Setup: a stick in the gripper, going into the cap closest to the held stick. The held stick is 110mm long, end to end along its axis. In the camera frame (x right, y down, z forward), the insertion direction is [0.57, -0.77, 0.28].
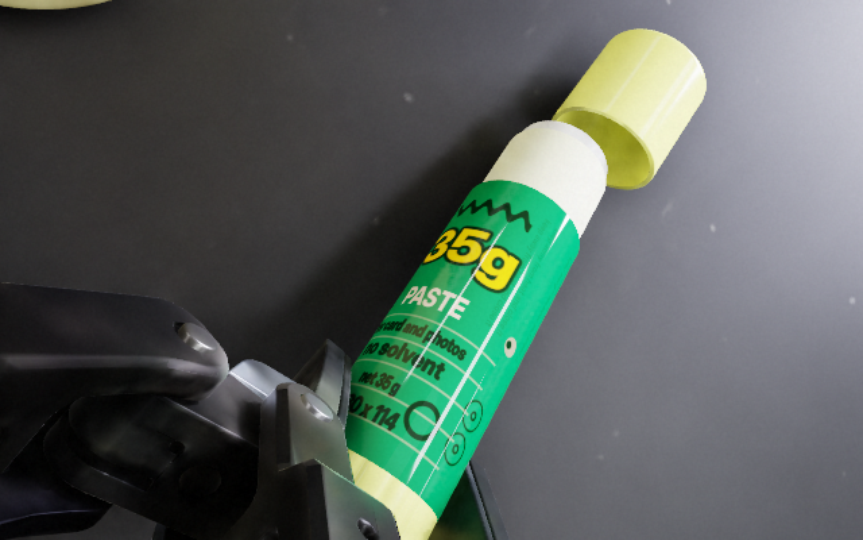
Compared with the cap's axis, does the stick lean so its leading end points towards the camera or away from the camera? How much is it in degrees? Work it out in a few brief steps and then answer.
If it were straight, the stick would be seen about 59° from end-on
It's seen about 47° from end-on
Its tail end leans 59 - 47 = 12° towards the camera, so its leading end points away from the camera
Answer: 12° away
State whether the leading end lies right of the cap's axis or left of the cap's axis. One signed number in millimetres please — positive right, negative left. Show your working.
Leading end at [561, 158], cap at [600, 150]
Gap along the axis ≈ 8.6 mm
Pushed straight in, it lands at [578, 134]
Its miss has a component of 26.5 px left
Scale that way ≈ 3.84 px/mm
Offset = 26.5 / 3.84 = 6.9 mm
Answer: -6.9
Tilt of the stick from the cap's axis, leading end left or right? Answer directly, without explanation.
left
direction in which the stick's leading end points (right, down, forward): [0.48, -0.73, 0.48]
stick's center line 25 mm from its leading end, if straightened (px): [509, 231]
